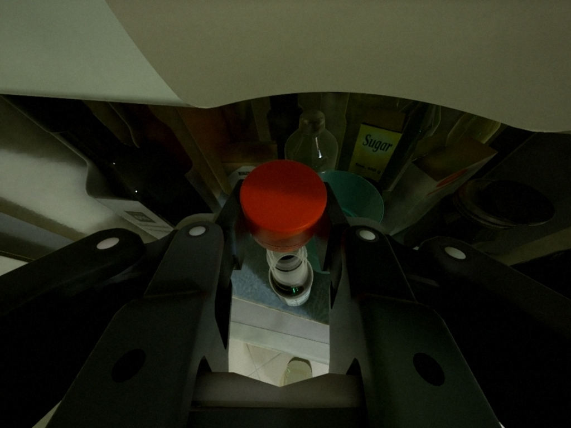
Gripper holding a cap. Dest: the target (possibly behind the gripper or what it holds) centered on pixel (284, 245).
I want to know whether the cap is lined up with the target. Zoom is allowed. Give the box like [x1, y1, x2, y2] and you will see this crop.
[170, 130, 350, 310]
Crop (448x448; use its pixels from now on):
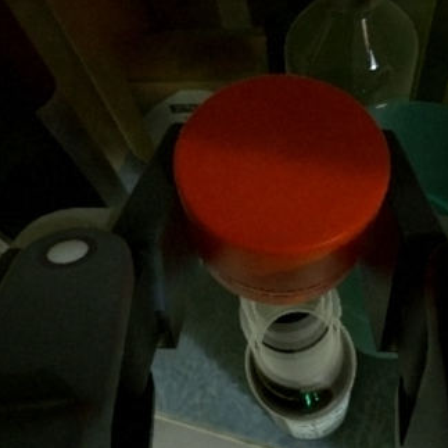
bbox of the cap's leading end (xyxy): [194, 153, 364, 305]

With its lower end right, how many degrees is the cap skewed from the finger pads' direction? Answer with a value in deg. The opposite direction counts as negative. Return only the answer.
0
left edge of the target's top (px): x=239, y=296

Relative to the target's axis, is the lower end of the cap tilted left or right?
left

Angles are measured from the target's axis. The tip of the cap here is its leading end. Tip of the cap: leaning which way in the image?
Left
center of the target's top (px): x=285, y=286
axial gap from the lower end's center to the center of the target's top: 46 mm
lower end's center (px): x=279, y=222
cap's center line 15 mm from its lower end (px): x=281, y=179
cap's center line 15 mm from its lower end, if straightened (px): x=271, y=174
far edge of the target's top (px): x=277, y=246
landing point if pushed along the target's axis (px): x=295, y=310

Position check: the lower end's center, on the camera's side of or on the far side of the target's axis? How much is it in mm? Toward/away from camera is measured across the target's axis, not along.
7 mm to the camera's side
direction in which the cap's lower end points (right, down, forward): [-0.03, 0.47, 0.88]

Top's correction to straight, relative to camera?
5° away from the camera.
